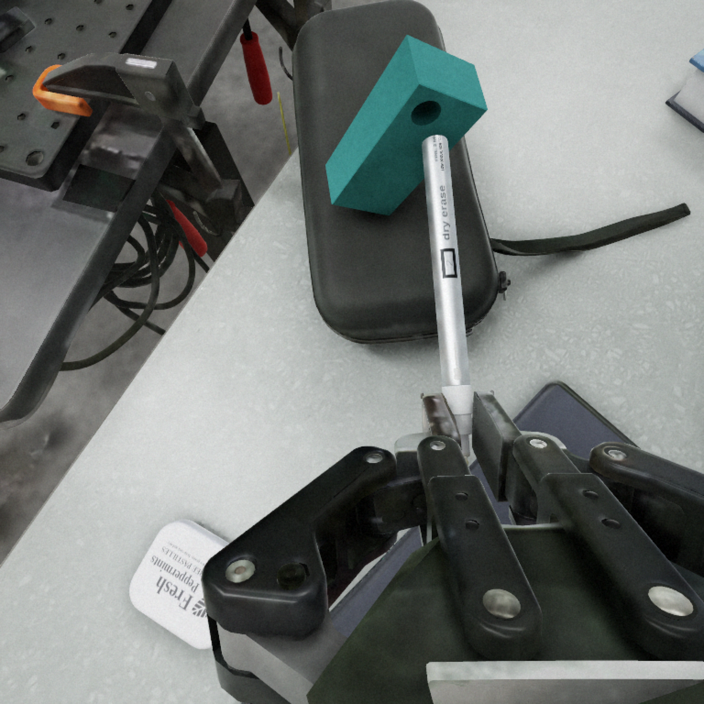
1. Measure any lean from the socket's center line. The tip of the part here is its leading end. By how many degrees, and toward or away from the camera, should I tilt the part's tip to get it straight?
8 degrees, away from the camera.
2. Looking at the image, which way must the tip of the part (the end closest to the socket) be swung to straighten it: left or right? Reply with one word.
left
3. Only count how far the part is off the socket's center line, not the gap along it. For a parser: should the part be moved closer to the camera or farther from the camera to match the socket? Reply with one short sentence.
It should be moved closer to the camera.
